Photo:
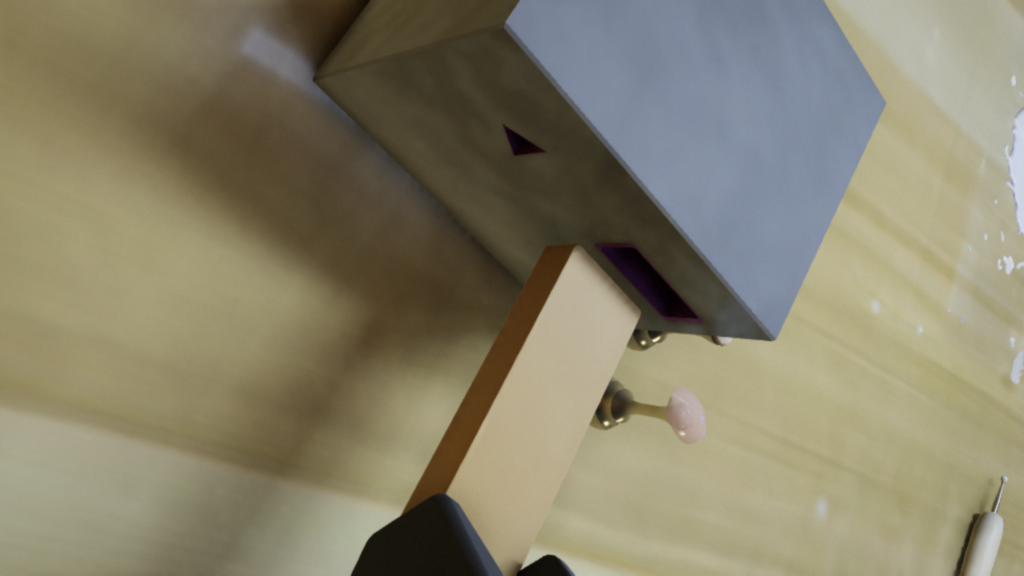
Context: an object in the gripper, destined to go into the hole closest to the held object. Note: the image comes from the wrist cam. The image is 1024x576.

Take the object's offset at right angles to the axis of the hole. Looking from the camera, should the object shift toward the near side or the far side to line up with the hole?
Far side

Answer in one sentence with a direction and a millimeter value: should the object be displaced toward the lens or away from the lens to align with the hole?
It should be displaced 5.1 mm away from the lens.

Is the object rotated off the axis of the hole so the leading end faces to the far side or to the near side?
far side

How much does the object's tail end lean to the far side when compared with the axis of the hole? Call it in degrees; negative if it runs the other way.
-3

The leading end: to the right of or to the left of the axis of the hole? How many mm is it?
8.5 mm left

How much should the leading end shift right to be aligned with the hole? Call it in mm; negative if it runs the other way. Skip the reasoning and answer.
8.5

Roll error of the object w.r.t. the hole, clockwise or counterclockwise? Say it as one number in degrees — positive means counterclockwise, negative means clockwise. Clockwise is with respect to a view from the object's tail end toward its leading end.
0

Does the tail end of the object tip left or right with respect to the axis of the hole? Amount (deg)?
2° right

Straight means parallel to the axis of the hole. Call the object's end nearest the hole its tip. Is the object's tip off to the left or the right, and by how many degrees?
The left, 2°
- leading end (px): [595, 277]
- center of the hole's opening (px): [649, 283]
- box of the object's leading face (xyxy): [545, 240, 644, 311]
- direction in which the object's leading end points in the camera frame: [0.44, -0.80, 0.40]
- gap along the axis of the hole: 6.1 mm
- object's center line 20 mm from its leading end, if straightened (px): [539, 377]
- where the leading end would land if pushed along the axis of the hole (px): [611, 249]
